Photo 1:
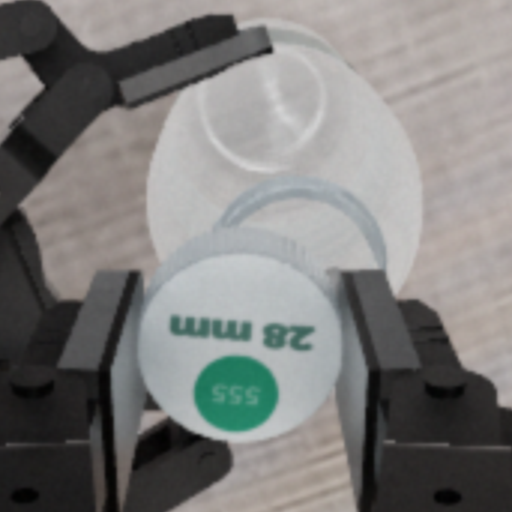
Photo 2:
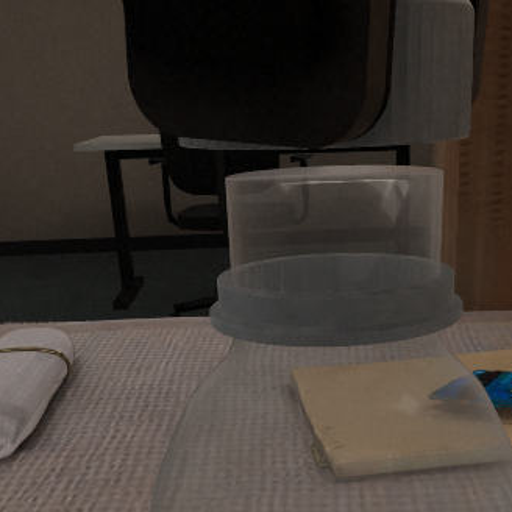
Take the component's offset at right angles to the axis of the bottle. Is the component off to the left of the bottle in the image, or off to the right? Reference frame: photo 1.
It's off to the left.
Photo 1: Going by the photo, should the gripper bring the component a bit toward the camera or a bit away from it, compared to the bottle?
A bit toward the camera, 1.9 mm.
